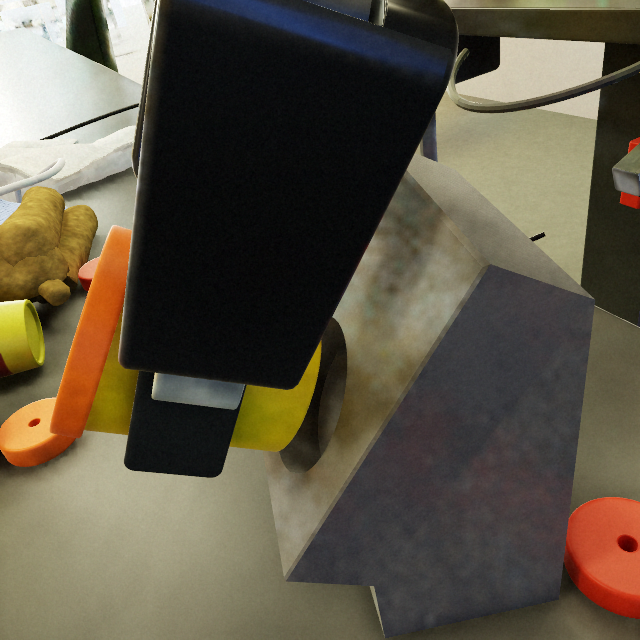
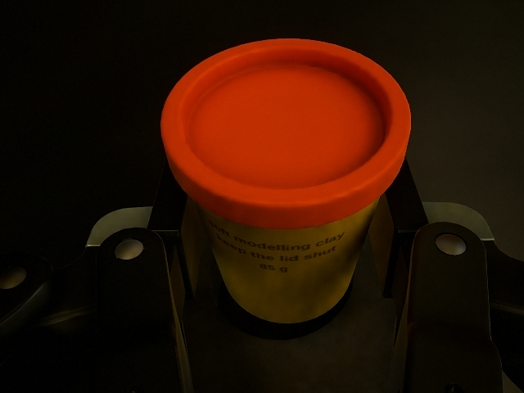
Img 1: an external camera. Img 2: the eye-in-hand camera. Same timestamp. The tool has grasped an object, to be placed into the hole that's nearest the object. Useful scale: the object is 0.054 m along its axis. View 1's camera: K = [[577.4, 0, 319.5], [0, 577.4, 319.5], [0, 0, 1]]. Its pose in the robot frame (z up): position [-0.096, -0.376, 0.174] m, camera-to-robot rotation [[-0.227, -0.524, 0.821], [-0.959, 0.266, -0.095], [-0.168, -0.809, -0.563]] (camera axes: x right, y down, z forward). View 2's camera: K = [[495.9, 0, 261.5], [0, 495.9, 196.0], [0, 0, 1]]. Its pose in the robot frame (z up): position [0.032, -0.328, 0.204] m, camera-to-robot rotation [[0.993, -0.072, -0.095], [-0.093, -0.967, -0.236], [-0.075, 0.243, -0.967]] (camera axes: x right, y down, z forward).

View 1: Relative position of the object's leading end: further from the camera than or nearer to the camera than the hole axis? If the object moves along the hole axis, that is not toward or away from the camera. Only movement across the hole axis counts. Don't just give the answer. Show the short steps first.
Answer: View 1: leading end at (291, 382), hole at (308, 393)
View 2: leading end at (286, 261), hole at (280, 269)
Let g be the gap along the axis, d the offset away from view 1's camera, and s the offset downward in view 1
s ≈ -1.9 mm
In view 1 it looks 5.0 mm out along the axis: 0.92 g + 0.4 d = 5.0
In view 2 it looks 2.0 mm across the axis (right is positive): 0.89 d - 0.46 s = 2.0
Solving: g = 4.9 mm, d = 1.3 mm
=> further

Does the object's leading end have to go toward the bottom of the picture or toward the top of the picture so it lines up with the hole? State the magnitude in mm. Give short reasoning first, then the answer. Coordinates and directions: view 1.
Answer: Leading end at (291, 382), hole at (308, 393)
Gap along the axis ≈ 4.9 mm
Pushed straight in, it lands at (307, 385)
Its miss has a component of 7.2 px toward the top of the picture
Scale that way ≈ 3.72 px/mm
Offset = 7.2 / 3.72 = 1.9 mm
=> down, 1.9 mm

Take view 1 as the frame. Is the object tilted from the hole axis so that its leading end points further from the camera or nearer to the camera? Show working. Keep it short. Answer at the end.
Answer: If it were straight, the object would be seen about 68° from end-on
It's seen about 71° from end-on
Its rear end leans 71 - 68 = 3° further from the camera, so its leading end points nearer to the camera
=> nearer

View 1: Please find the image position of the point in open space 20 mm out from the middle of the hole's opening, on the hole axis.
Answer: (238, 379)

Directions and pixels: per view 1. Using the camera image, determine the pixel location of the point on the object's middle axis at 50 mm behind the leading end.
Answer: (100, 332)

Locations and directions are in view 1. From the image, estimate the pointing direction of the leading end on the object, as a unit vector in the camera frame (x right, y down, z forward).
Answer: [0.90, 0.27, 0.34]

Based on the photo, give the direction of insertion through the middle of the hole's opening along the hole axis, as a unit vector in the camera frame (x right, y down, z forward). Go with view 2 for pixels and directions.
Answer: [0.12, 0.67, 0.73]

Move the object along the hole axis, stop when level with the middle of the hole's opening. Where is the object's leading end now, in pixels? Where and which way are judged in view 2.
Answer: (288, 271)
